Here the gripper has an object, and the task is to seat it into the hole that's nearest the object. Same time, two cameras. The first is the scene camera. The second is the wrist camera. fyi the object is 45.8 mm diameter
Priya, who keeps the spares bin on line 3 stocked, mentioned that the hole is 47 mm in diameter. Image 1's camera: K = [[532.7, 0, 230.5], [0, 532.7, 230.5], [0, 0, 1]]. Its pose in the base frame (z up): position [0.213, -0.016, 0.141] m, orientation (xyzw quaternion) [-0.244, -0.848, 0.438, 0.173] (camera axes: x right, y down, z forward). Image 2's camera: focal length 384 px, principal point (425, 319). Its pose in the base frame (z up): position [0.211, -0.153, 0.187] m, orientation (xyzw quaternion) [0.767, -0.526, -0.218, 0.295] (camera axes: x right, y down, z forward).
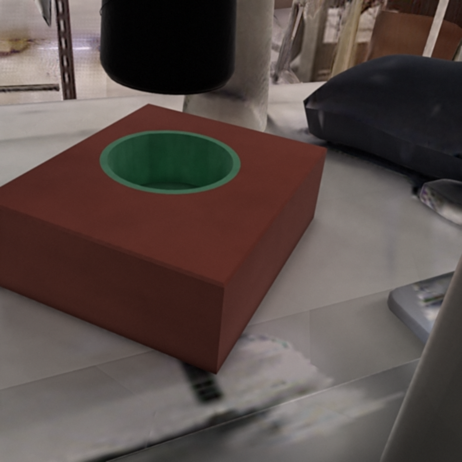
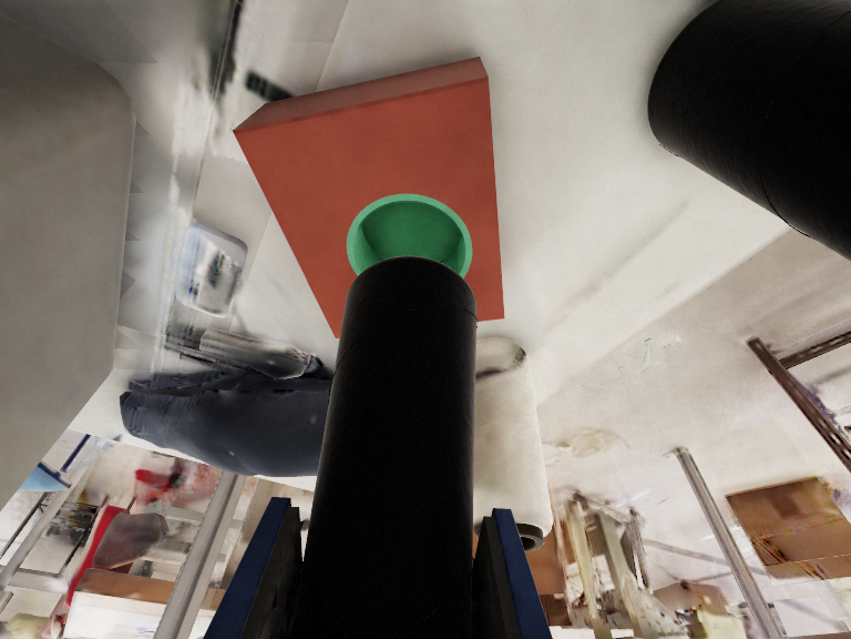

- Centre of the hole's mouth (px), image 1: (170, 158)
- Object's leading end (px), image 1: (168, 74)
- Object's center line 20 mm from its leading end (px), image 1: (170, 13)
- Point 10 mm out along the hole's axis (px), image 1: (171, 133)
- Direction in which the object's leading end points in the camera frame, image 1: [-0.10, 0.83, 0.55]
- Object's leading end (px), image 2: (412, 303)
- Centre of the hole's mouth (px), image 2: (409, 253)
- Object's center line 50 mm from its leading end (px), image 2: (400, 428)
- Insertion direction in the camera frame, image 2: [0.03, -0.68, 0.73]
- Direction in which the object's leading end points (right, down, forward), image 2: [0.04, -0.69, 0.72]
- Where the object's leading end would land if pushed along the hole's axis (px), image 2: (415, 255)
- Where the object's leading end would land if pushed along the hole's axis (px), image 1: (167, 155)
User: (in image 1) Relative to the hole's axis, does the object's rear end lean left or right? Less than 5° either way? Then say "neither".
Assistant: neither
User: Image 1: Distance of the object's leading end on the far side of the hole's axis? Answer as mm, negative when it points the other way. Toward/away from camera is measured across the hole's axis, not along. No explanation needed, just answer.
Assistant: 2.2
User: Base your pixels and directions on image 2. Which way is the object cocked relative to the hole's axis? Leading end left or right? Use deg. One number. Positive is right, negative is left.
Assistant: 1
